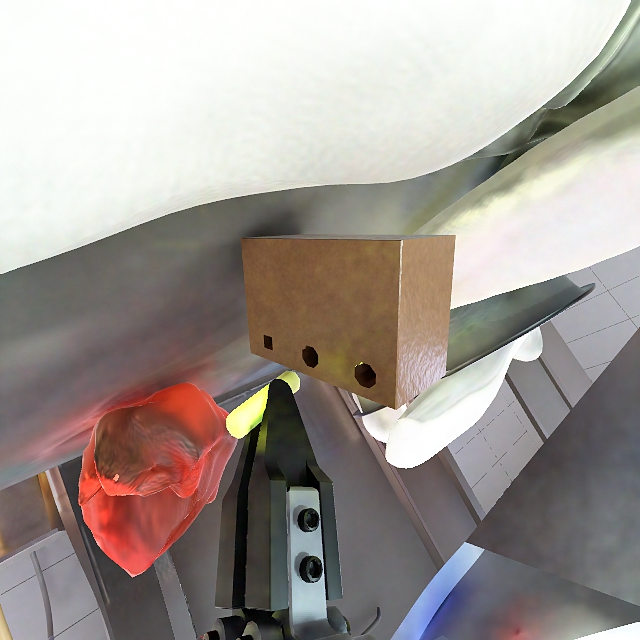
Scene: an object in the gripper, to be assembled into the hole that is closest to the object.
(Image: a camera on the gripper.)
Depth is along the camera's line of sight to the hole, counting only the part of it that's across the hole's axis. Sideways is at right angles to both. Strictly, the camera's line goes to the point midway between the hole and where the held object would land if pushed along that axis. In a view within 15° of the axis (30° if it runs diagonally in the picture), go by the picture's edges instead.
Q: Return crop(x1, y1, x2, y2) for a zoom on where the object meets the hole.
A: crop(210, 320, 360, 470)
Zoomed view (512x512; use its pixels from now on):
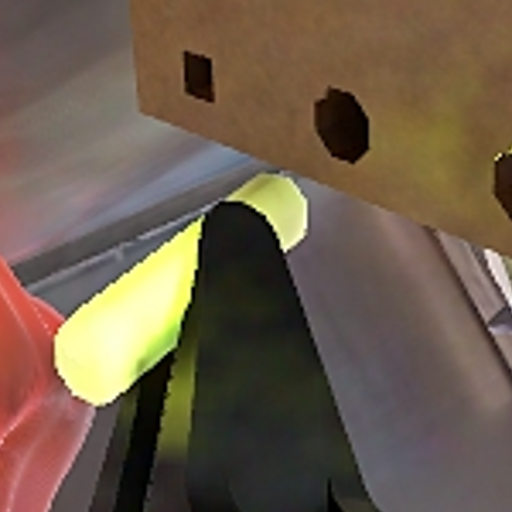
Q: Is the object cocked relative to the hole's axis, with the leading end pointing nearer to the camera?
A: no
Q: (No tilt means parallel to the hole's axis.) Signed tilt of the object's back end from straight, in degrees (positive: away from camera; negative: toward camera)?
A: -5°
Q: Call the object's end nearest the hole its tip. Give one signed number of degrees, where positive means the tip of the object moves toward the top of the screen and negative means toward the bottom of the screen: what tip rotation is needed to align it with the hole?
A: -11
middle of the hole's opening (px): (341, 125)
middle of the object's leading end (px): (283, 201)
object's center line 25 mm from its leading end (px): (117, 334)
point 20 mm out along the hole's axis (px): (203, 180)
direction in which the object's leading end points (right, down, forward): [0.56, -0.36, 0.75]
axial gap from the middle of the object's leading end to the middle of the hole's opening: 11 mm
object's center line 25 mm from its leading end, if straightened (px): (83, 289)
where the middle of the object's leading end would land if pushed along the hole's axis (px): (358, 168)
